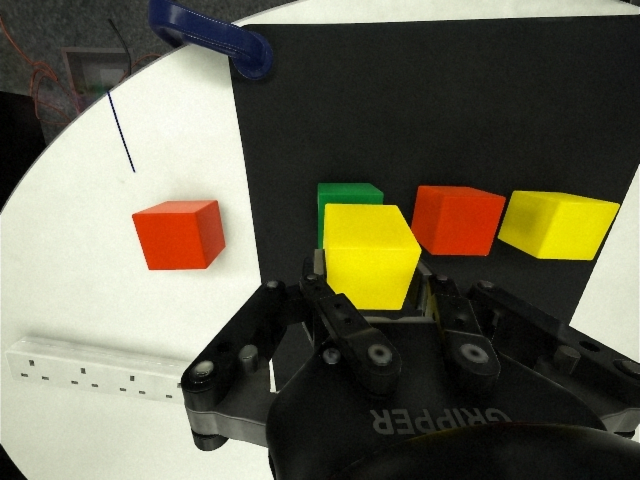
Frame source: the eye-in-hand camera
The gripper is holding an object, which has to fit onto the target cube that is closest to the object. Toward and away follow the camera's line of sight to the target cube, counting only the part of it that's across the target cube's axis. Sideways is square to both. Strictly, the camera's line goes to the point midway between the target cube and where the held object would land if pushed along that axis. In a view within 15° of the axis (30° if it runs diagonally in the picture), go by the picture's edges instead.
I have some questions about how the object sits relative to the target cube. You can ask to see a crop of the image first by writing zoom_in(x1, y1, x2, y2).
zoom_in(270, 160, 410, 300)
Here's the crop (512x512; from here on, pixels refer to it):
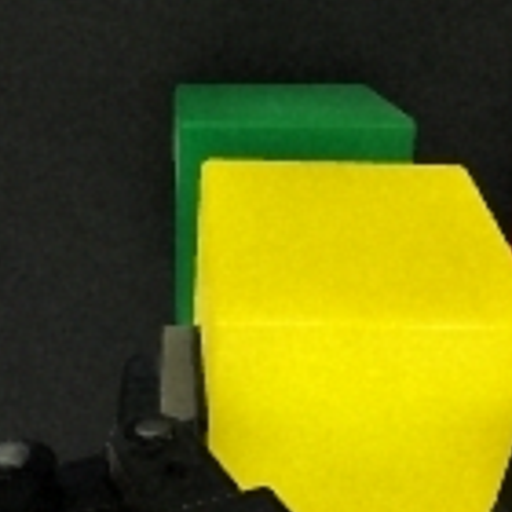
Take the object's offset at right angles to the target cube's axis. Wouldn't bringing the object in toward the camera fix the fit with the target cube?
Yes
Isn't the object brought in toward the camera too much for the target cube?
No
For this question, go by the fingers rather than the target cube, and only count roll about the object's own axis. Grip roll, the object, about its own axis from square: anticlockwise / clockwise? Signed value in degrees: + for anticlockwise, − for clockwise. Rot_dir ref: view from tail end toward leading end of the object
-1
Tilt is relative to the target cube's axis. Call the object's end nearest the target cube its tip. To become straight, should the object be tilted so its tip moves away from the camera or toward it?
It should be tilted so its tip moves away from the camera.
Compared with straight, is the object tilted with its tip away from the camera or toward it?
It's tilted with its tip toward the camera.
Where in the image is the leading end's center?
(318, 268)
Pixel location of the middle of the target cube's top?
(292, 235)
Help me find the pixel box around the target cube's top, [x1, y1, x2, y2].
[177, 119, 419, 341]
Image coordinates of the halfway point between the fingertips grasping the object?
(328, 367)
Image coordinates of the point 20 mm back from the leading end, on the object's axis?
(333, 330)
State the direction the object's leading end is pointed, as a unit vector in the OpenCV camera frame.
[-0.01, -0.59, 0.81]
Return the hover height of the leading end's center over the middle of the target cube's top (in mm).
13.6
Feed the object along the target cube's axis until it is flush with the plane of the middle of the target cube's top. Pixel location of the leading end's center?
(308, 247)
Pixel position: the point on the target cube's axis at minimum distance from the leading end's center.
(301, 256)
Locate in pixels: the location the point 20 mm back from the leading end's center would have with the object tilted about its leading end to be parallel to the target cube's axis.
(336, 307)
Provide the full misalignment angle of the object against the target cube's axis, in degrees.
14
